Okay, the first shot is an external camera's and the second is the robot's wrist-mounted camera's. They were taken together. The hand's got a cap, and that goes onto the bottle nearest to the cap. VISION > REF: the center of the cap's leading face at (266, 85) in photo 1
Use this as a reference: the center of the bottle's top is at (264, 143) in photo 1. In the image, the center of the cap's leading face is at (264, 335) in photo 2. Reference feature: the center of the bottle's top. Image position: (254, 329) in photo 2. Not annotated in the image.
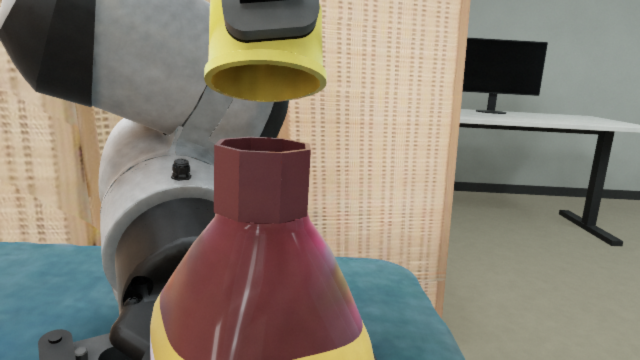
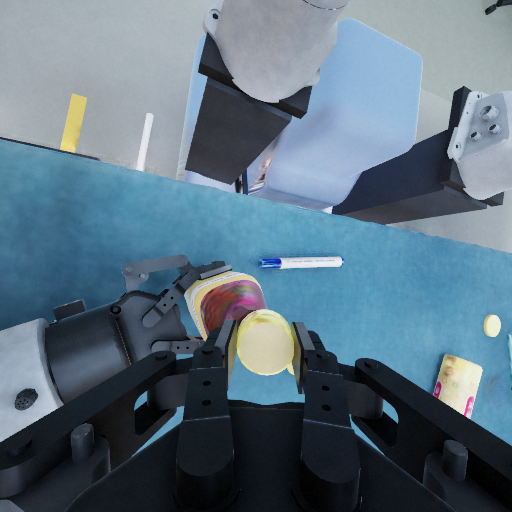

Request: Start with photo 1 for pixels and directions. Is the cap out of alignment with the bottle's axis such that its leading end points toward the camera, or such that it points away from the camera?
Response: Toward
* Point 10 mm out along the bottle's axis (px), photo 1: (265, 107)
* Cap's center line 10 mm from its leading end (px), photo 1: (266, 50)
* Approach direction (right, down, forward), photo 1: [-0.05, 0.97, 0.23]
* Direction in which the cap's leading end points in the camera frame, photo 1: [0.01, 0.99, -0.12]
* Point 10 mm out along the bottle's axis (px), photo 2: (259, 333)
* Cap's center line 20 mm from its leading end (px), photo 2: (264, 346)
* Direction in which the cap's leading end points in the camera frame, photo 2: [0.02, 0.01, 1.00]
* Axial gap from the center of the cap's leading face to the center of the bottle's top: 16.1 mm
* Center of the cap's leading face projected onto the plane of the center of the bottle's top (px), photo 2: (255, 329)
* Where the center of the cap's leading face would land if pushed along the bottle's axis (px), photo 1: (264, 144)
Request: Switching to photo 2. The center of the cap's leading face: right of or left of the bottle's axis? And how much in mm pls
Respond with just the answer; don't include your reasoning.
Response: Right, 0.7 mm
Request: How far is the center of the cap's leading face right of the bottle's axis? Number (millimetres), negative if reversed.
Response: 0.7
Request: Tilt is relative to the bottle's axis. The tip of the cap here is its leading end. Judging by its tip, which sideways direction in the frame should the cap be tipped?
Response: Left
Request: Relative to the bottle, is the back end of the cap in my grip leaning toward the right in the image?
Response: No
